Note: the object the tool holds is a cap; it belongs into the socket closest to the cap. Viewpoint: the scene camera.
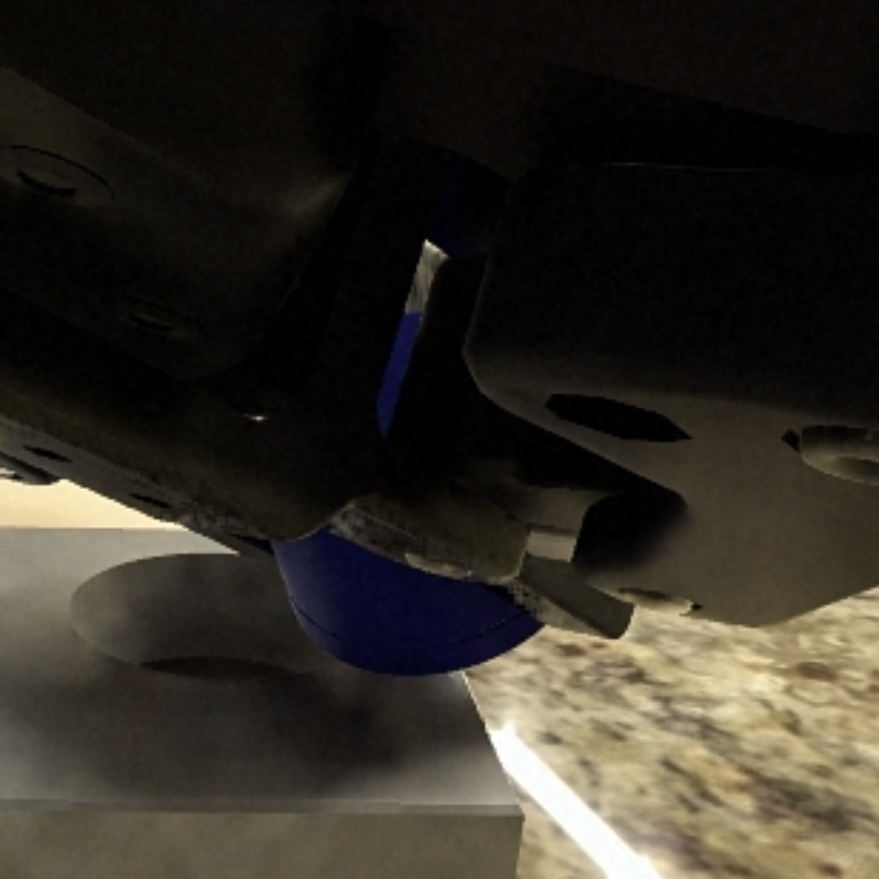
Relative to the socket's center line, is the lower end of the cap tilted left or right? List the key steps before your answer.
Lower end at (434,565)
20 mm back along its center line: (398,416)
If it were straight, that would be at (456,373)
The difference has a component of 57.5 px left
At about 10.64 px/mm, that's 57.5 / 10.64 = 5.4 mm
Its upper end leans asin(5.4 / 20) = 16° that way, so its lower end points right
Answer: right
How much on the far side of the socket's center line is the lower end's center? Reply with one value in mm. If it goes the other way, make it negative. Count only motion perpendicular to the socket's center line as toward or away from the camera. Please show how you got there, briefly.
Lower end at (434,565), socket at (220,611)
Gap along the axis ≈ 8.3 mm
Pushed straight in, it lands at (425,639)
Its miss has a component of 12.8 px towards the camera
Scale that way ≈ 3.92 px/mm
Offset = 12.8 / 3.92 = 3.3 mm
Answer: -3.3
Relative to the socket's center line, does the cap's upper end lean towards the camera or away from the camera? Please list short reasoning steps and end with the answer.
If it were straight, the cap would be seen about 68° from end-on
It's seen about 45° from end-on
Its upper end leans 68 - 45 = 23° towards the camera, so its lower end points away from the camera
Answer: towards
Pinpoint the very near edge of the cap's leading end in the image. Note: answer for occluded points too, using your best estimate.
(449,674)
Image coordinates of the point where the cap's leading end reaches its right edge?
(584,547)
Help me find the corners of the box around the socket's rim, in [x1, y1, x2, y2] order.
[67, 552, 373, 679]
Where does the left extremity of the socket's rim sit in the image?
(69,599)
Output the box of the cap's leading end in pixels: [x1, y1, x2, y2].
[291, 464, 584, 677]
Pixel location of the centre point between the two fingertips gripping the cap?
(450,498)
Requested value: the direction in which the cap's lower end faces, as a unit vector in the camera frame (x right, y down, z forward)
[0.28, 0.62, 0.73]
